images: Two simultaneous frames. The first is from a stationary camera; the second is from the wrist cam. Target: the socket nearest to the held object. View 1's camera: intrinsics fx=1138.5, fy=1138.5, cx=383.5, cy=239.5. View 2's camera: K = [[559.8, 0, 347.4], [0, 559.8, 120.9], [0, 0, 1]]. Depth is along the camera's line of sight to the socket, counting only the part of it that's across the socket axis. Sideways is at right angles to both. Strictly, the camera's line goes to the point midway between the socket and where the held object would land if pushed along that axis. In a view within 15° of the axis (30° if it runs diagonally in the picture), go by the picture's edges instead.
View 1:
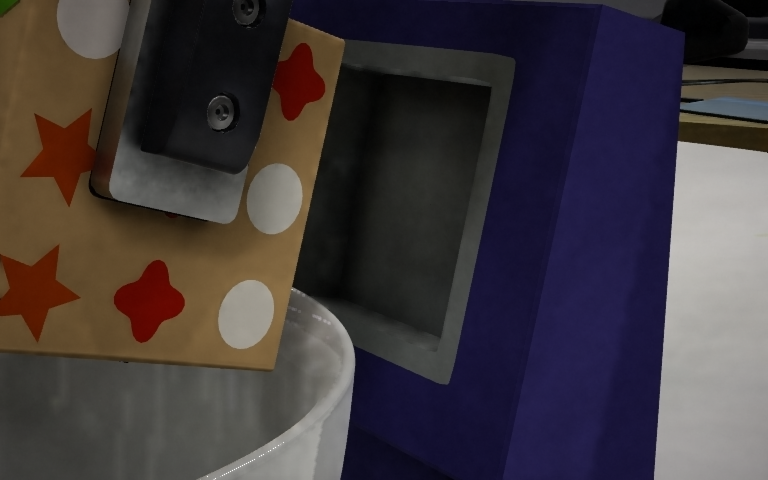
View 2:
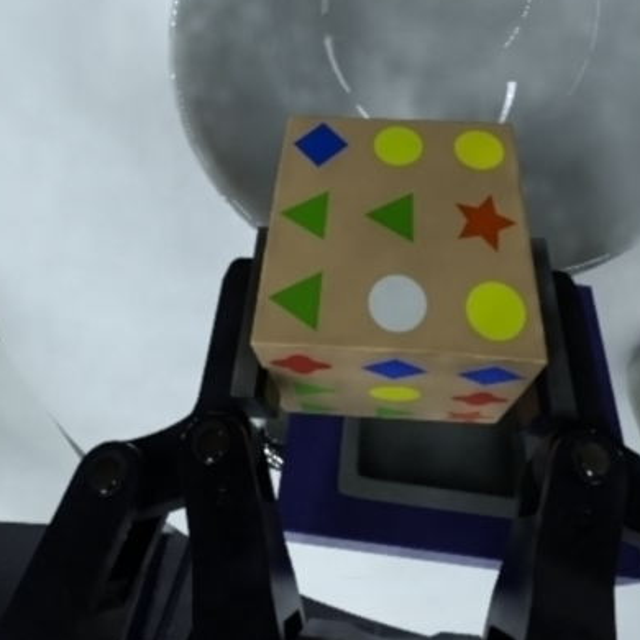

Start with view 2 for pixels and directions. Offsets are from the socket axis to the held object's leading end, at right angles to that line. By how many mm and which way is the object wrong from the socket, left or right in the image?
25.2 mm left

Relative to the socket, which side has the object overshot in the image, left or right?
Left

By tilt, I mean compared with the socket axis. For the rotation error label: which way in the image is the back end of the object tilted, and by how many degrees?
Left, 5°

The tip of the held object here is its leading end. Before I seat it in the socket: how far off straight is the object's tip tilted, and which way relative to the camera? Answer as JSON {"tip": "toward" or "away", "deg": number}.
{"tip": "away", "deg": 7}

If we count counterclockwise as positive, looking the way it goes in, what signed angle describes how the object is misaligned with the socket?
3°
